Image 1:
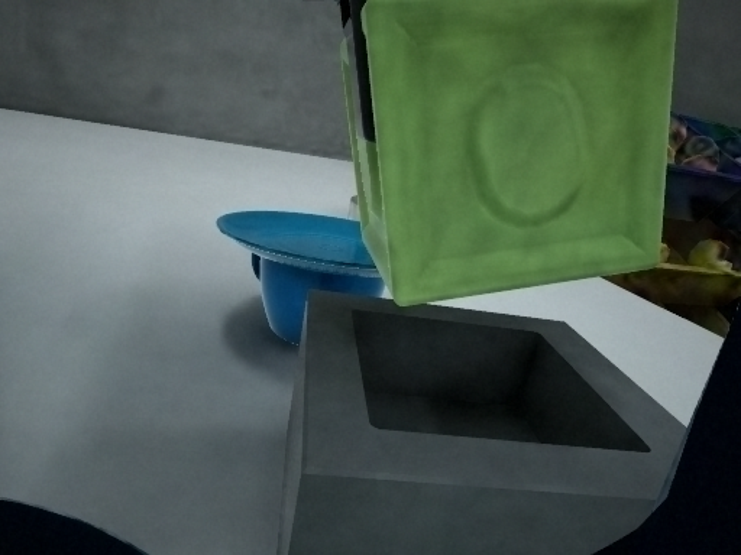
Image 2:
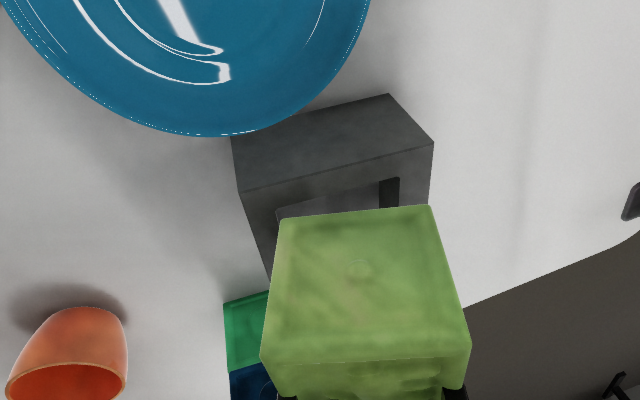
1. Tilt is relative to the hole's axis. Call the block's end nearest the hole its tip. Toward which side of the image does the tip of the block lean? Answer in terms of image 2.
Right

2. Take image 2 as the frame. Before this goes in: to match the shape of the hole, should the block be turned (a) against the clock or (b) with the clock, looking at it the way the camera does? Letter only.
b

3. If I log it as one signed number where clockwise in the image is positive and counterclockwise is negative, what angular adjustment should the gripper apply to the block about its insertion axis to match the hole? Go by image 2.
2.0°

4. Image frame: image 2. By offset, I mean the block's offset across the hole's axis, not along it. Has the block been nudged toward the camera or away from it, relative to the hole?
Toward it

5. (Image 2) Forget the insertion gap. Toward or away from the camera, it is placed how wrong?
Too much toward the camera
